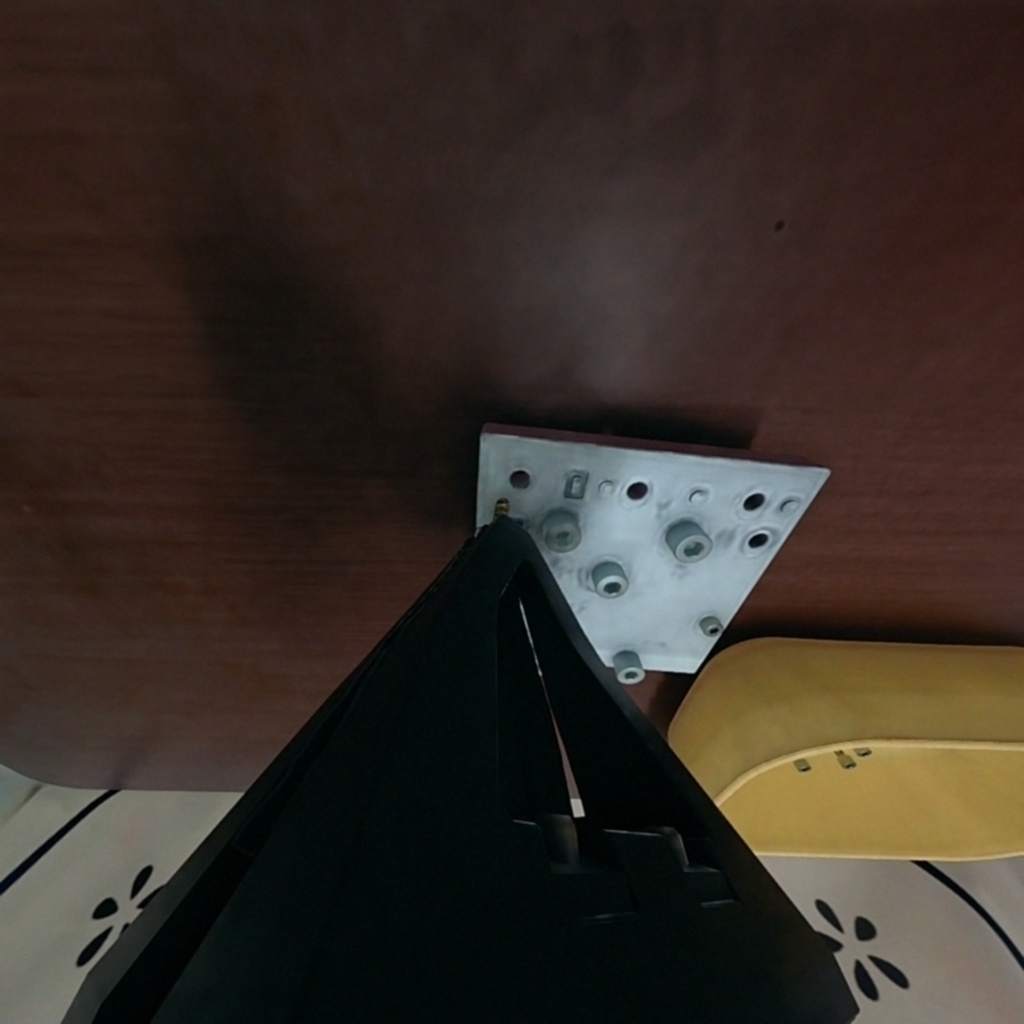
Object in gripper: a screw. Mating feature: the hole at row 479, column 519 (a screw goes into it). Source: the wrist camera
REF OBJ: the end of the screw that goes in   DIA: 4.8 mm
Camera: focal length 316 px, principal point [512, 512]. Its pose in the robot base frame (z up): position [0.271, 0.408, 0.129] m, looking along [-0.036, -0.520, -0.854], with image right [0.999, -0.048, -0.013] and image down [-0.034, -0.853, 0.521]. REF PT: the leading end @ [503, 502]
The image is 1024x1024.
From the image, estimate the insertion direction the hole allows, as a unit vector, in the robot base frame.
[0.00, 0.00, -1.00]

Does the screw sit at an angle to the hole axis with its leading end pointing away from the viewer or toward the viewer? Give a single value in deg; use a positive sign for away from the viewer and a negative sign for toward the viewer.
-5.3

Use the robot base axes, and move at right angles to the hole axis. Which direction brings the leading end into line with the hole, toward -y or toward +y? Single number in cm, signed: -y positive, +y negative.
-0.76

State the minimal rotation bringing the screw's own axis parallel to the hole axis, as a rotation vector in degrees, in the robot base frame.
[-5, 3, 0]

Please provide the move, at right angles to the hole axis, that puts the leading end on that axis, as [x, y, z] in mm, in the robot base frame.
[5.9, 7.6, 0.0]

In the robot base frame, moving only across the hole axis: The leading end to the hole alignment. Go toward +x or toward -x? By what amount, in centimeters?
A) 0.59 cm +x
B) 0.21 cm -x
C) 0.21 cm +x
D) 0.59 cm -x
A

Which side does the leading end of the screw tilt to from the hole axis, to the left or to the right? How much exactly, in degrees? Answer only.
2.7 degrees right

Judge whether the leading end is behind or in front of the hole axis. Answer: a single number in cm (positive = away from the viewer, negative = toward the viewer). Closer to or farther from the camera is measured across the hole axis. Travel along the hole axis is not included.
+0.80

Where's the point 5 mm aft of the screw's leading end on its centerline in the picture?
[501, 510]

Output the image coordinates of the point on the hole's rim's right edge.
[529, 480]

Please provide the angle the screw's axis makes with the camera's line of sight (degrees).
35.1

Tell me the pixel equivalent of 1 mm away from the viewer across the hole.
2.8

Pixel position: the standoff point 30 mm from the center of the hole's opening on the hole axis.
[520, 532]

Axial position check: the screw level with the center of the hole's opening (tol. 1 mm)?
Yes

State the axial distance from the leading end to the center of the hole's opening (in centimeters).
0.08

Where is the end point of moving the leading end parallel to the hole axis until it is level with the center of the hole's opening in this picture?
[503, 500]
